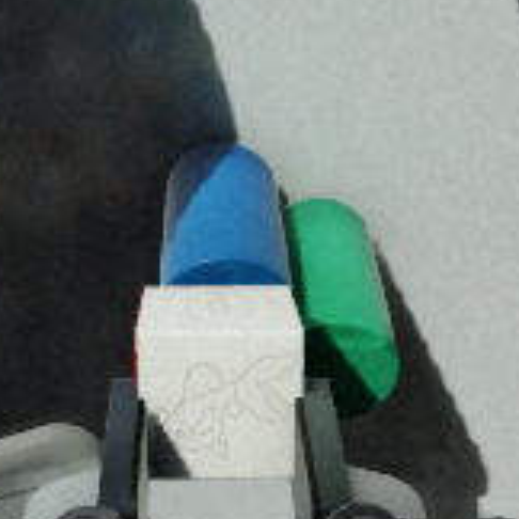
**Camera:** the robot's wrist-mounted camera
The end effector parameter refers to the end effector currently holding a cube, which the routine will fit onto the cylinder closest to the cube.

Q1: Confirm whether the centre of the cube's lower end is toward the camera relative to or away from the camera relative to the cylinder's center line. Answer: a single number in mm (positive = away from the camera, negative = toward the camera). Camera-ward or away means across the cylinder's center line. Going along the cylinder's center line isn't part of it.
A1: 4.4
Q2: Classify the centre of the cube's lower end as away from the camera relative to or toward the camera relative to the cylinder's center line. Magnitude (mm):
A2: Away, 4.4 mm
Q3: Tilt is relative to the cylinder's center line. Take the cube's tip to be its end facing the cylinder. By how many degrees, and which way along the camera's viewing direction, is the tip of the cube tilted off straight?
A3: 17° away from the camera
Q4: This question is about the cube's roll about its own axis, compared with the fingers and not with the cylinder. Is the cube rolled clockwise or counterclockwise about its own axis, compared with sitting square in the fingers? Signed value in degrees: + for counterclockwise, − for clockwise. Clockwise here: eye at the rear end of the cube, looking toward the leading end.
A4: 0
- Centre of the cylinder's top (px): [227, 315]
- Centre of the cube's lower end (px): [217, 352]
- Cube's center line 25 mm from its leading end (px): [219, 397]
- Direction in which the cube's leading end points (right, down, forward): [-0.05, -0.27, 0.96]
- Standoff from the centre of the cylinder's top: 7.5 mm
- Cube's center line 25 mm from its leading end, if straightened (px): [218, 430]
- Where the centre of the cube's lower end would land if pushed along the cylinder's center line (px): [217, 332]
